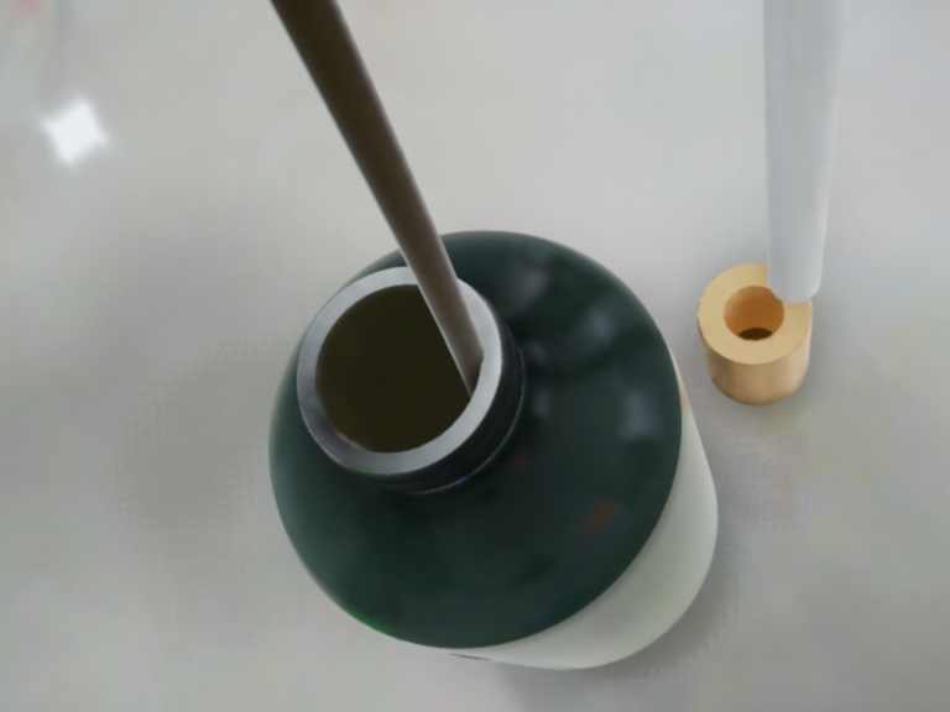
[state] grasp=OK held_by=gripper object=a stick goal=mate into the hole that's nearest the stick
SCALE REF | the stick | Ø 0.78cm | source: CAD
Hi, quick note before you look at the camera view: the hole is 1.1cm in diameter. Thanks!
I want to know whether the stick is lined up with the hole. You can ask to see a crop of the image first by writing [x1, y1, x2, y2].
[610, 130, 910, 430]
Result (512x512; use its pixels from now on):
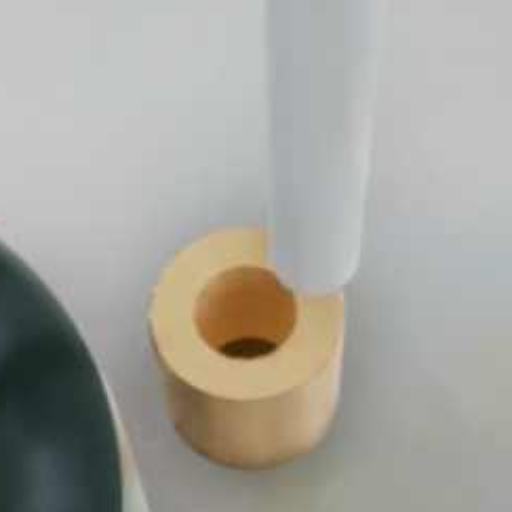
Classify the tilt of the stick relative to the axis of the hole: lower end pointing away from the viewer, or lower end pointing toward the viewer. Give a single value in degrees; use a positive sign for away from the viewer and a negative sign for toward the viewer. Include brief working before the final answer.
Lower end at (314, 259)
30 mm back along its center line: (320, 101)
If it were straight, that would be at (319, 105)
The difference has a component of 3.2 px away from the viewer
At about 11.46 px/mm, that's 3.2 / 11.46 = 0.3 mm
Its top leans asin(0.3 / 30) = 1° that way, so its lower end points toward the viewer
Answer: -1
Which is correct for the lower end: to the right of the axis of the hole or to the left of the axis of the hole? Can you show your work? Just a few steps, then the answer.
Lower end at (314, 259), hole at (245, 312)
Gap along the axis ≈ 24.7 mm
Pushed straight in, it lands at (311, 350)
Its miss has a component of 65.5 px to the right
Scale that way ≈ 9.6 px/mm
Offset = 65.5 / 9.6 = 6.8 mm
Answer: Right
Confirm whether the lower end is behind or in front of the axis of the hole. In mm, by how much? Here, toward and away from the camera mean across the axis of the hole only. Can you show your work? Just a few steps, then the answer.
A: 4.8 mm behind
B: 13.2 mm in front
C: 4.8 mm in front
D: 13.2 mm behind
Lower end at (314, 259), hole at (245, 312)
Gap along the axis ≈ 24.7 mm
Pushed straight in, it lands at (311, 350)
Its miss has a component of 40.6 px toward the viewer
Scale that way ≈ 8.54 px/mm
Offset = 40.6 / 8.54 = 4.8 mm
Answer: C
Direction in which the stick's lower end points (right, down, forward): [0.29, 0.34, 0.90]
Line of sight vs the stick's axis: 24°
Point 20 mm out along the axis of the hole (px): (239, 237)
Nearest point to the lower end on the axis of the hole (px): (238, 217)
